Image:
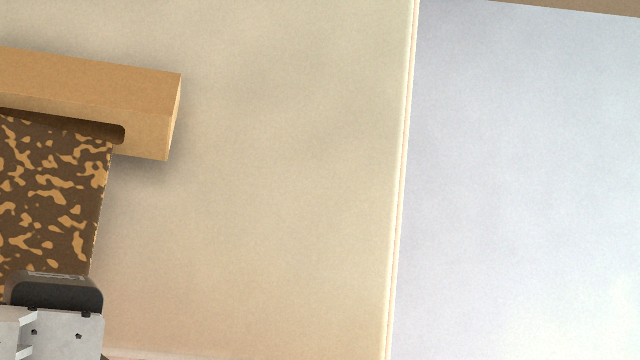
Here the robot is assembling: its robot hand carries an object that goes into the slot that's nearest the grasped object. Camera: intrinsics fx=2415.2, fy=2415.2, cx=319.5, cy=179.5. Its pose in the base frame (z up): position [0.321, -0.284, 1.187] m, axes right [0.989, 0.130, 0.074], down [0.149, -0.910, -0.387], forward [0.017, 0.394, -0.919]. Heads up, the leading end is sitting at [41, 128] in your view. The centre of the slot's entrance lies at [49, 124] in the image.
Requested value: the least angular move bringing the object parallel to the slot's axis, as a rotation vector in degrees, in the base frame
[-15, 0, 0]
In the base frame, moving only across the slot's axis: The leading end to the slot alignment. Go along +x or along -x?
+x
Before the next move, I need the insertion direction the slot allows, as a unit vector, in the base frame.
[0.00, 0.89, -0.46]
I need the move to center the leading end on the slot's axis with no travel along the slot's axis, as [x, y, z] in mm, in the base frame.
[3.7, -0.2, -0.5]
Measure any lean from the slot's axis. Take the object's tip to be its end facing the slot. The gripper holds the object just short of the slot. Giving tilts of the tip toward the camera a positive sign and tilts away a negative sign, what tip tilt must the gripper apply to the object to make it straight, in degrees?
-15°
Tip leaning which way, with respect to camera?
Toward the camera.
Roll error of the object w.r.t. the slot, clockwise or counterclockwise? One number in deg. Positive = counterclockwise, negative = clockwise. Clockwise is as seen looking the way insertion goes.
-9
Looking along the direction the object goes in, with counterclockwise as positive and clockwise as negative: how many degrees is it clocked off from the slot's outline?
-9°
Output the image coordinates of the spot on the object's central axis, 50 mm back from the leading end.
[23, 206]
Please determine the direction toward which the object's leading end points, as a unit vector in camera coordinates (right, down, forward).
[0.12, -0.81, 0.57]
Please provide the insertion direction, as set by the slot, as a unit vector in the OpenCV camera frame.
[0.08, -0.63, 0.77]
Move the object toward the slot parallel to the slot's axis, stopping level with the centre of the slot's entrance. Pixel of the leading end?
[42, 122]
